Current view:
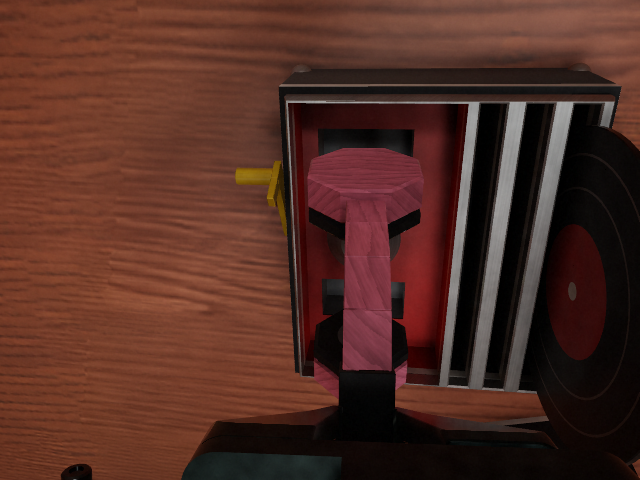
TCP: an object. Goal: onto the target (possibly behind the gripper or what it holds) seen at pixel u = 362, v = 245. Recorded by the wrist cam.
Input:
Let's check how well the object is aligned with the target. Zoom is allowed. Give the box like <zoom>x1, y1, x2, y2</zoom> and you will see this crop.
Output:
<zoom>260, 70, 630, 440</zoom>
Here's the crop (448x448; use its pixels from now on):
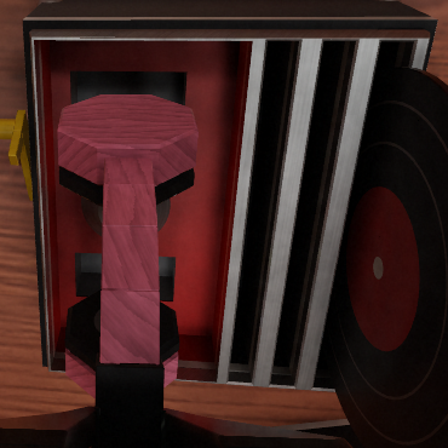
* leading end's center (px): [122, 222]
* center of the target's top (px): [124, 212]
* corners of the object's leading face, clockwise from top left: [96, 93], [156, 93], [144, 326], [96, 325]
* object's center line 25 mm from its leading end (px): [123, 258]
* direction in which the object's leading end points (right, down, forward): [0.06, -0.51, 0.86]
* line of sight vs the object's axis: 32 degrees
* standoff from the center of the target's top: 12.3 mm
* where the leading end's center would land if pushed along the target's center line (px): [124, 208]
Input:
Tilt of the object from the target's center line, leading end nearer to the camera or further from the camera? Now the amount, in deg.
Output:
3 degrees nearer
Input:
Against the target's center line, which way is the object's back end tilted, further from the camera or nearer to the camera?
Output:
further
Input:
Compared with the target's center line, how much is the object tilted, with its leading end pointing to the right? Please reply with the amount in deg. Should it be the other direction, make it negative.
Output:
-4
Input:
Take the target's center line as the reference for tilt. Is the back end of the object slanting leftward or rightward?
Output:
It slants rightward.
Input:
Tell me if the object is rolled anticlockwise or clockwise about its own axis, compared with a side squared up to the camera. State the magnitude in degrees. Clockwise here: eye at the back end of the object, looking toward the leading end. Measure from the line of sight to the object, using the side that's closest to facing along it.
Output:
2 degrees clockwise
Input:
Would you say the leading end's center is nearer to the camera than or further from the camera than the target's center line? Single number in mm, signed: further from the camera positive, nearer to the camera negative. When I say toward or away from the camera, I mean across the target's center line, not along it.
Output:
-1.7
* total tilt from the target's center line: 5 degrees
